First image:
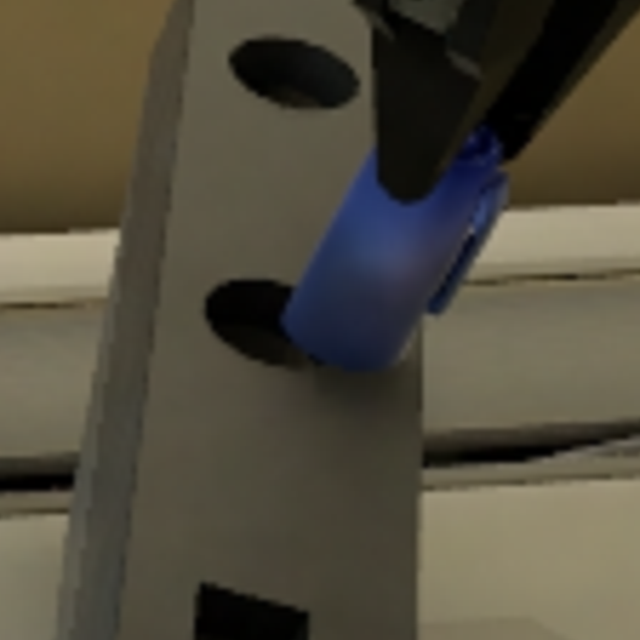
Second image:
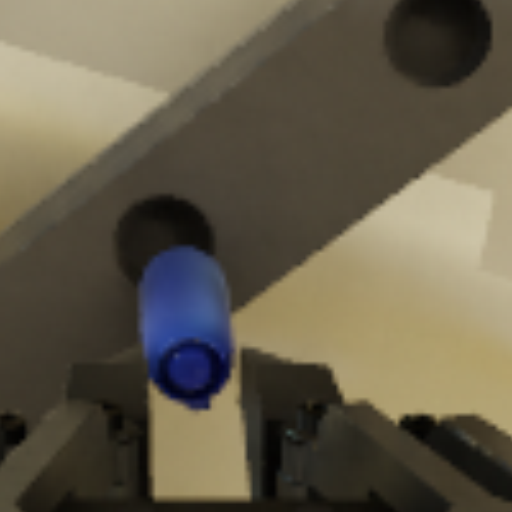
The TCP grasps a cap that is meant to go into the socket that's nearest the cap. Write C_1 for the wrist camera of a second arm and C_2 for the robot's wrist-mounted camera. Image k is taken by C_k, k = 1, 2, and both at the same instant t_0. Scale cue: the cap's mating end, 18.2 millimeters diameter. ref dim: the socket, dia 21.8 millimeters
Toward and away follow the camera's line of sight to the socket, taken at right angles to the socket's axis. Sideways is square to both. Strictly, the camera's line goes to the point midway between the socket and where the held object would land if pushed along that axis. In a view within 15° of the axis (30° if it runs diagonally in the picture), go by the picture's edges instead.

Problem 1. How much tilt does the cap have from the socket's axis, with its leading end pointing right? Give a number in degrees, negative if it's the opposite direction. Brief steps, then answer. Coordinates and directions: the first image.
Leading end at (342, 335)
20 mm back along its center line: (390, 246)
If it were straight, that would be at (389, 247)
The difference has a component of 0.0 px right
At about 7.26 px/mm, that's 0.0 / 7.26 = 0.0 mm
Its back end leans asin(0.0 / 20) = 0° that way
Answer: 0
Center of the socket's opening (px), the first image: (274, 322)
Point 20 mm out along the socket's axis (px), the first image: (319, 236)
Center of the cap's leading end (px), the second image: (183, 286)
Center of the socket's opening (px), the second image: (163, 244)
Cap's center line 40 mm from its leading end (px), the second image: (190, 363)
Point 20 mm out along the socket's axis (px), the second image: (163, 277)
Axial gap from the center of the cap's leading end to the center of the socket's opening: 2.5 mm
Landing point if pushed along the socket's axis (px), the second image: (182, 282)
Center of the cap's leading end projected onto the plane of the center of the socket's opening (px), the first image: (336, 346)
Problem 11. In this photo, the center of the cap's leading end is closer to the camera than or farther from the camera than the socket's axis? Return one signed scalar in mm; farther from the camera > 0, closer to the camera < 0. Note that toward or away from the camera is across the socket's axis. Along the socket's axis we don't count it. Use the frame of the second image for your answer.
8.6
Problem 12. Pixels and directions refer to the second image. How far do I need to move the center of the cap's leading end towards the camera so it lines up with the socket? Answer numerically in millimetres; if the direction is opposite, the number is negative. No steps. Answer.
8.6
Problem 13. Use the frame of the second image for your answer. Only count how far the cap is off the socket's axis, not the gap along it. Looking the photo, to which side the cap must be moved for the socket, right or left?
Left
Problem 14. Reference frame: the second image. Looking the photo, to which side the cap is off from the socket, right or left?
Right
